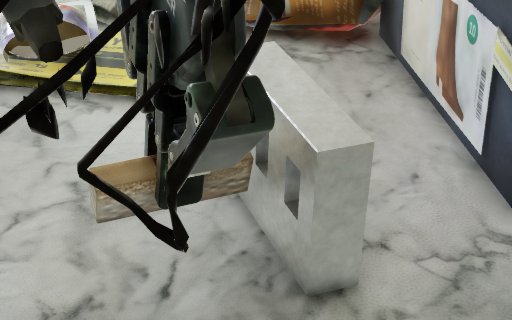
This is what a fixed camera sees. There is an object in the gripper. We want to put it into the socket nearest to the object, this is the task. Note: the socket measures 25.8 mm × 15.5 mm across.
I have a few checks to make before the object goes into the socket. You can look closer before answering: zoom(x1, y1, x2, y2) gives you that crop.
zoom(90, 10, 350, 270)
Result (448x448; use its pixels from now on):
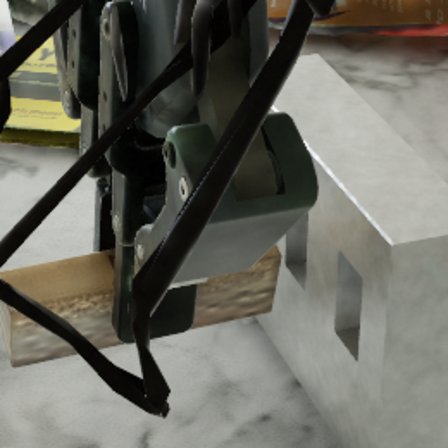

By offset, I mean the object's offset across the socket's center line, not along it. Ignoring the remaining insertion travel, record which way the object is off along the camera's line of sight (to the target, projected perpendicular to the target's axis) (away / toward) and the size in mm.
Away, 5.5 mm

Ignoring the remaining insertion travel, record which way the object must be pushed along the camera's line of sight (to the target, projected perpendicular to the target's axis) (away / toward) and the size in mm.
Toward, 5.5 mm

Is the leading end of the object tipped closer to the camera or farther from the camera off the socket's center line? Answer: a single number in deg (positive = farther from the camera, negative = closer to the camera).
-1

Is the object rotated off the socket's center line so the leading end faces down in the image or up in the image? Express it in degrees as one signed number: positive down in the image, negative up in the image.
-1

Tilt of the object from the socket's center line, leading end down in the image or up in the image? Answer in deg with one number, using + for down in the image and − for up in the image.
-1

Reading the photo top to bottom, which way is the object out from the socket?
Toward the bottom

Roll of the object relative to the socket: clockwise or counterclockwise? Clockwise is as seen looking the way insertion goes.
Clockwise

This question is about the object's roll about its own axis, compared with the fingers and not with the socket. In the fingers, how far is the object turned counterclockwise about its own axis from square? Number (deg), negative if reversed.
-7
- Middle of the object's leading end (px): (268, 265)
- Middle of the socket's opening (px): (296, 238)
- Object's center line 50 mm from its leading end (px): (95, 301)
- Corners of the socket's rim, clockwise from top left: (287, 185), (308, 211), (305, 292), (284, 264)
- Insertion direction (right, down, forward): [0.93, -0.17, 0.33]
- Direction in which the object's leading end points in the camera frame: [0.93, -0.19, 0.32]
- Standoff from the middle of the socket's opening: 7.5 mm
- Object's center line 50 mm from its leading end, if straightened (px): (95, 297)
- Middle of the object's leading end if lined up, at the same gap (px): (271, 243)
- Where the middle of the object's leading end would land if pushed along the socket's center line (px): (293, 261)
